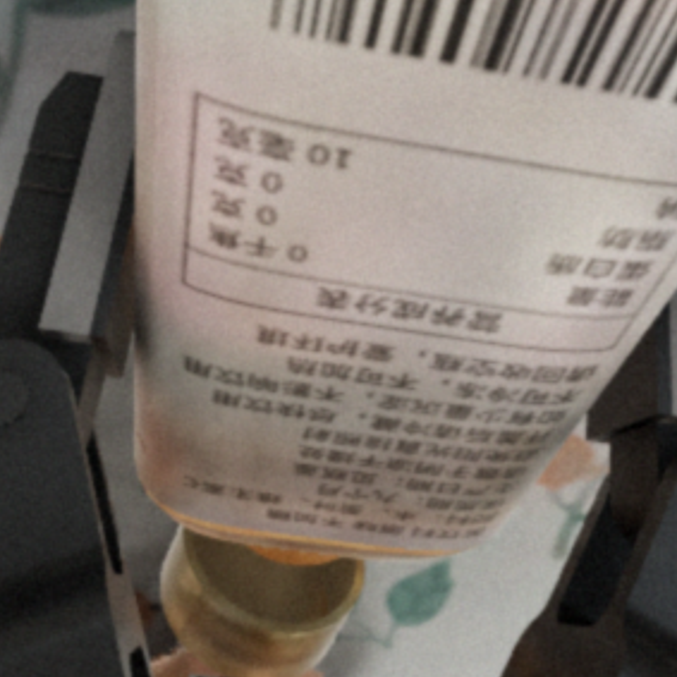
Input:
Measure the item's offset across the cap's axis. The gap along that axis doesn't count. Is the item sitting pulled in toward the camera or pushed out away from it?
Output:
Pulled in toward the camera, 1.9 mm.

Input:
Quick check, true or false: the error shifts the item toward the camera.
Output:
True

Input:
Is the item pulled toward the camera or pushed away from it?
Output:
pulled

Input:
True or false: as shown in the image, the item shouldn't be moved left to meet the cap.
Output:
True

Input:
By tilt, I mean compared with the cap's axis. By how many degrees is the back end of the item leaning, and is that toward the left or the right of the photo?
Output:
4.1°, toward the left.

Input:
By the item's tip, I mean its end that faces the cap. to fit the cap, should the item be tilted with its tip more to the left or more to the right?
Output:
left

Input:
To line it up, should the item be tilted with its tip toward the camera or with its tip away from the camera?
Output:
Tilt it 23.1° with its tip toward the camera.

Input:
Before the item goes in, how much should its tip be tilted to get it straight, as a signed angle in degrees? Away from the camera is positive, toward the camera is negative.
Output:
-23.1°

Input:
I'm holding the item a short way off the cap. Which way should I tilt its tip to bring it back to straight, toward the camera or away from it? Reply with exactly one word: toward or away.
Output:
toward
